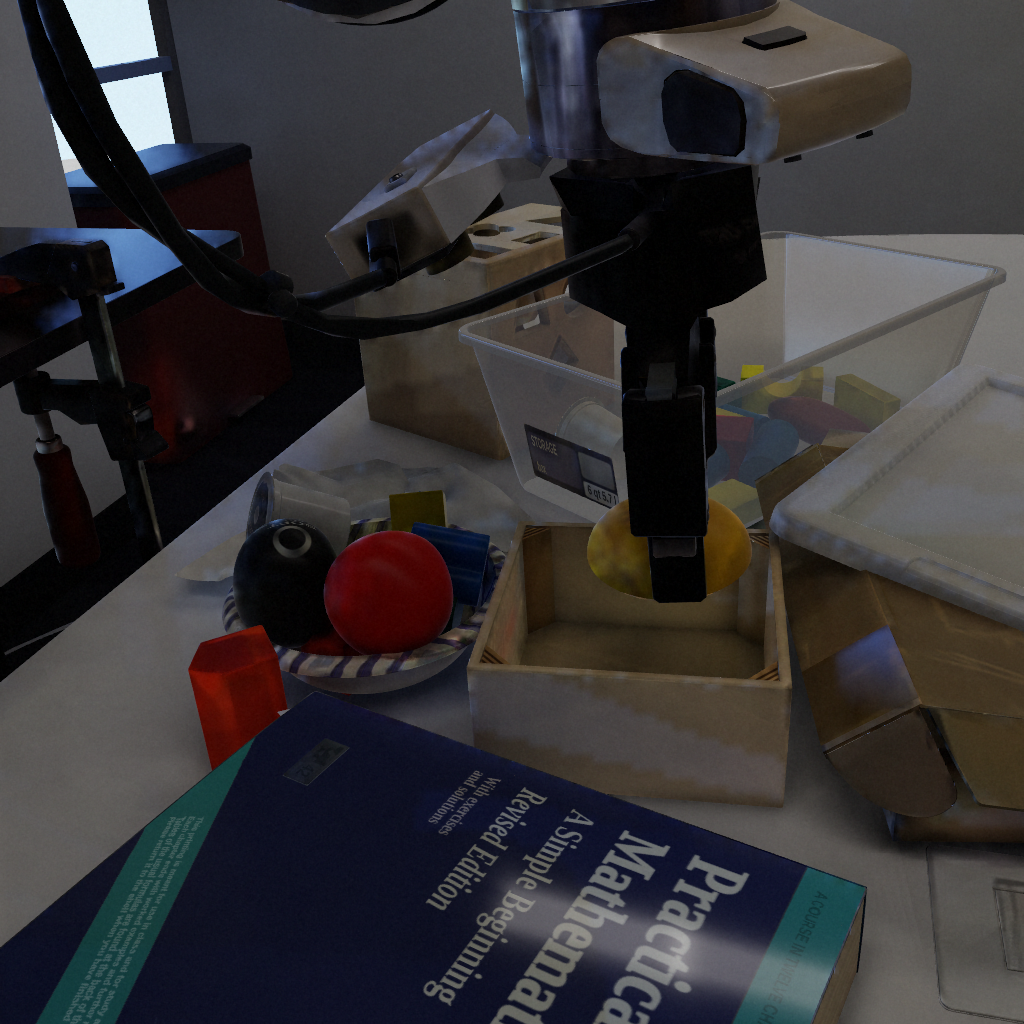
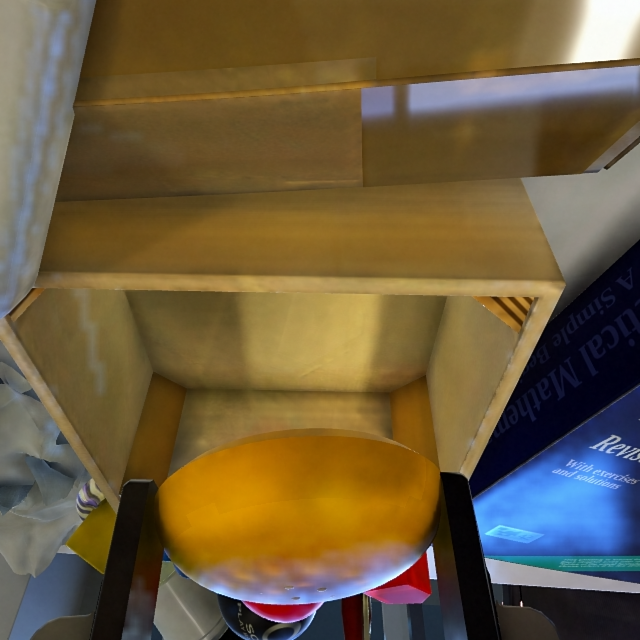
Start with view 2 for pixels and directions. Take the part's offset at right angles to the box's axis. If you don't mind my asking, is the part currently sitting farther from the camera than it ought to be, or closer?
closer

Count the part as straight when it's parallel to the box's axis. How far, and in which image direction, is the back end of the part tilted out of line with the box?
5° to the right

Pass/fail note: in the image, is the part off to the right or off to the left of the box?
Off to the right

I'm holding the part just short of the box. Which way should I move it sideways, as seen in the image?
Left.

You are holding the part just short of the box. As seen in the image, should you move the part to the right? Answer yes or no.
No
